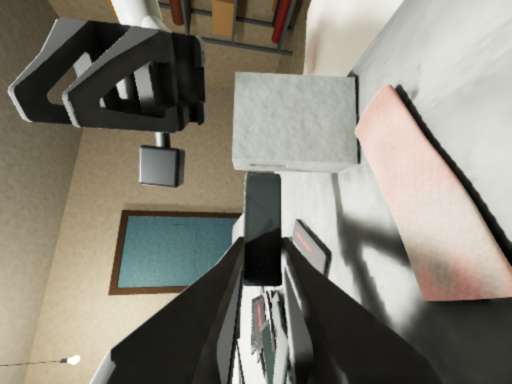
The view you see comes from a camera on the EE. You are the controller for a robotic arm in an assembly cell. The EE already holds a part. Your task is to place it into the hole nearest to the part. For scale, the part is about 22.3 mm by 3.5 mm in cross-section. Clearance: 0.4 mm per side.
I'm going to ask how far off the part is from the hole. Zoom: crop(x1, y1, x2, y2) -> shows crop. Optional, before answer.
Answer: crop(170, 110, 370, 310)
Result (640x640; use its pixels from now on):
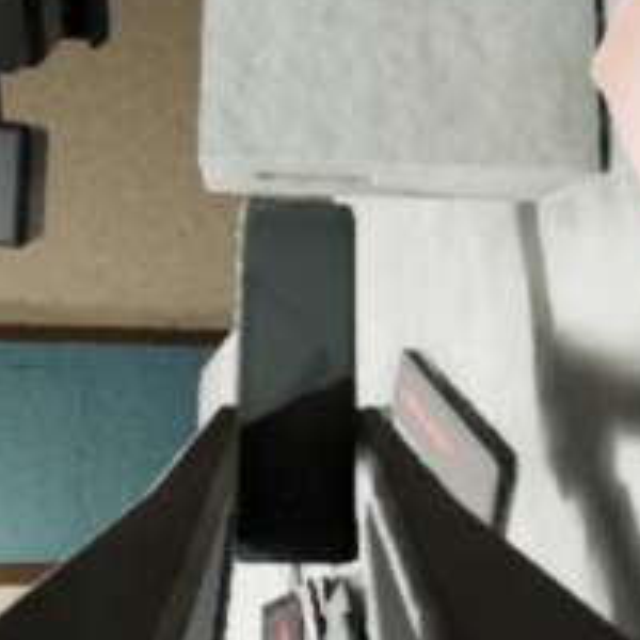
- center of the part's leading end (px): (297, 202)
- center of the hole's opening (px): (317, 177)
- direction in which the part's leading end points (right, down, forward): [0.02, -0.96, 0.29]
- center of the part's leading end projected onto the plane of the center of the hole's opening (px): (298, 181)
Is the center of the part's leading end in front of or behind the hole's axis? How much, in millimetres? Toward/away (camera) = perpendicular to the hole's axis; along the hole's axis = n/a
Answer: Can't tell exactly from this view: somewhere between 5 mm in front and 6 mm behind. I'd look again from closer, or from another side.
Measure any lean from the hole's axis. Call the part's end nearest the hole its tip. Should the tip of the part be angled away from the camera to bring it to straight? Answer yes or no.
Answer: no
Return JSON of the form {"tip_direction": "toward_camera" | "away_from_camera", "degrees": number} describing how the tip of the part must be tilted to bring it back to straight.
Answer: {"tip_direction": "toward_camera", "degrees": 11}
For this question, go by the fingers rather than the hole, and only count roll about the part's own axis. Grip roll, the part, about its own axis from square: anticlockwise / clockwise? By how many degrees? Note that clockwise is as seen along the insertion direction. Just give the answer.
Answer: 6° clockwise
